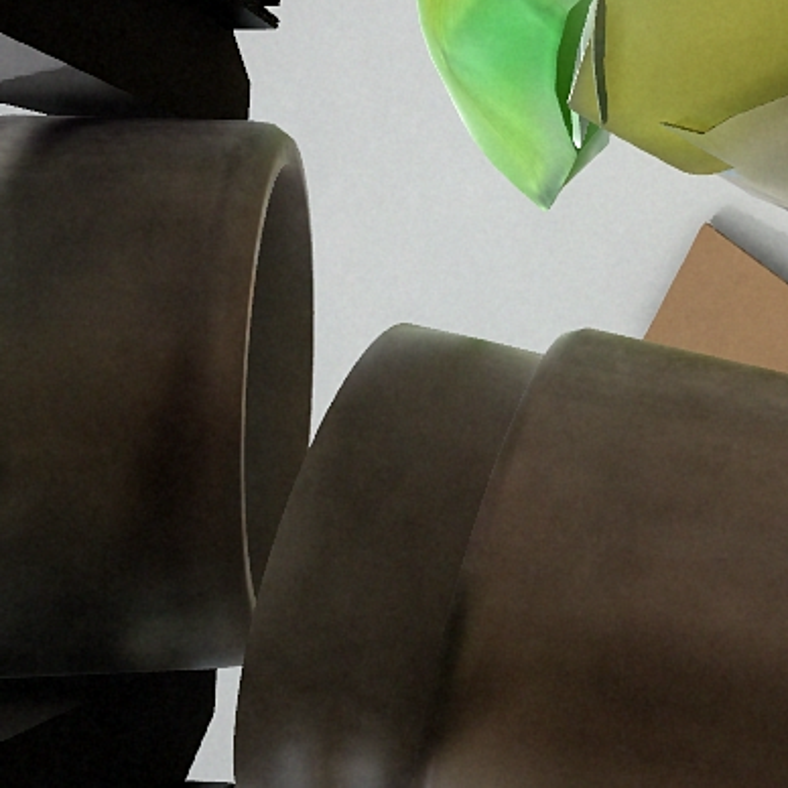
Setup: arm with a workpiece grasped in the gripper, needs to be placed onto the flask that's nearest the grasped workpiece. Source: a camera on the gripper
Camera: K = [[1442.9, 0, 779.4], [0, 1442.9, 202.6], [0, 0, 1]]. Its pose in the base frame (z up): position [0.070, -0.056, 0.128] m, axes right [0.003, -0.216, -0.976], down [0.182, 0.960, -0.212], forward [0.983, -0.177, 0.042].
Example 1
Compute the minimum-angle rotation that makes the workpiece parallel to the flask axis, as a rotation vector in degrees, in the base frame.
[13, 12, 0]

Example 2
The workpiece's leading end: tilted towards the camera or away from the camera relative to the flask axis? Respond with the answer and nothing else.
away

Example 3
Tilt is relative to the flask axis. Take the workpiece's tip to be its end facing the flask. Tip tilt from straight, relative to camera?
11° away from the camera.

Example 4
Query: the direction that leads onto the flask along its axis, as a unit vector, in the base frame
[0.00, 0.00, -1.00]

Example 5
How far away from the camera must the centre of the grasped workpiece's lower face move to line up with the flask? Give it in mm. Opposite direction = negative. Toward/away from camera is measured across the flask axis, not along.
-6.5

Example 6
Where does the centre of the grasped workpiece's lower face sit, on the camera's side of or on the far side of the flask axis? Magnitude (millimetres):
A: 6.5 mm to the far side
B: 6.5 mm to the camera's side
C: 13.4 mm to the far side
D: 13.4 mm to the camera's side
A

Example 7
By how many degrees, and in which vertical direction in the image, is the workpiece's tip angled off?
14° up

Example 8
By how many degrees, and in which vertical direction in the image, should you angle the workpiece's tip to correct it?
14° down

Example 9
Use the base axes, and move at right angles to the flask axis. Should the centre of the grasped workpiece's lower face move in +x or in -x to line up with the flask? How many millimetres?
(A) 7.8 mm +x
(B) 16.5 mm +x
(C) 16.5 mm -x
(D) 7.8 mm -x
D
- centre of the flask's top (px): (345, 565)
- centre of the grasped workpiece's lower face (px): (283, 387)
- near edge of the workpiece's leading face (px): (240, 346)
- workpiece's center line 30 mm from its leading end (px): (4, 387)
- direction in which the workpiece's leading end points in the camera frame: [0.98, 0.02, 0.19]
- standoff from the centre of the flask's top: 14.7 mm
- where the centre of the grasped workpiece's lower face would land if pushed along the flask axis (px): (404, 414)
